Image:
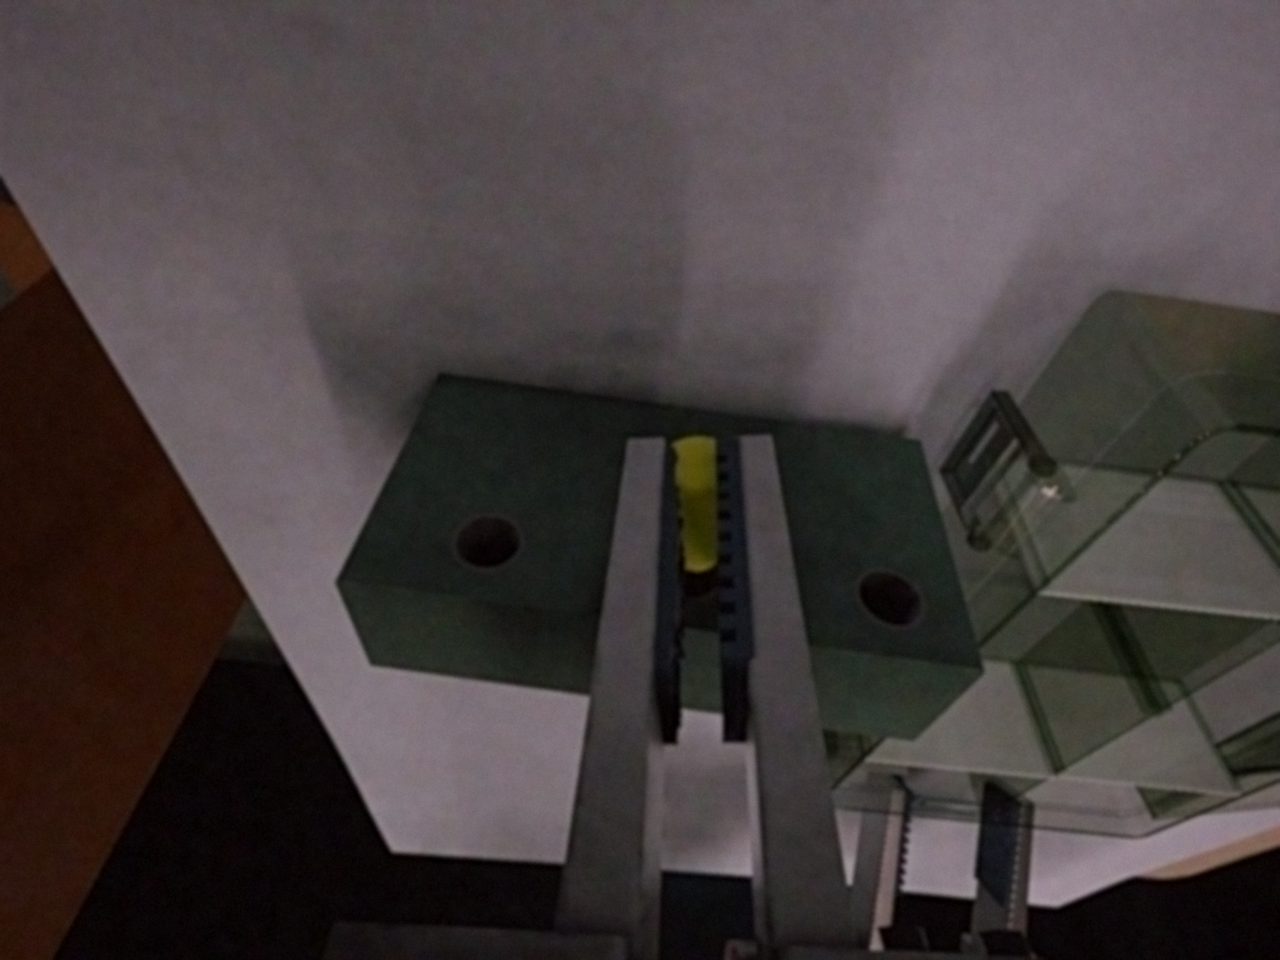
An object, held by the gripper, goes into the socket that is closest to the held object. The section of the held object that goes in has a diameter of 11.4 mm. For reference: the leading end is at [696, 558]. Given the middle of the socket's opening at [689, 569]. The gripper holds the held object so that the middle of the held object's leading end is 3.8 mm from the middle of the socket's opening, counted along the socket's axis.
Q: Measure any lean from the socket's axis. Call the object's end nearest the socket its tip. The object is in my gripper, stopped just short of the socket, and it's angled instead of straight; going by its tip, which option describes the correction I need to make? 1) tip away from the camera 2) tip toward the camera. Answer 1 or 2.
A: 1
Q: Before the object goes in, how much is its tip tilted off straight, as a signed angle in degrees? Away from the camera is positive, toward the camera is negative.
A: -2°
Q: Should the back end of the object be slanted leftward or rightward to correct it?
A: It should be slanted rightward.
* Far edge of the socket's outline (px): [696, 545]
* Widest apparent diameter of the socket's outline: 64 px
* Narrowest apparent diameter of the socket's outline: 52 px
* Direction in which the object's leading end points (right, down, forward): [0.03, 0.73, 0.68]
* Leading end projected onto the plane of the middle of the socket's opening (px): [692, 569]
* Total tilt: 9°
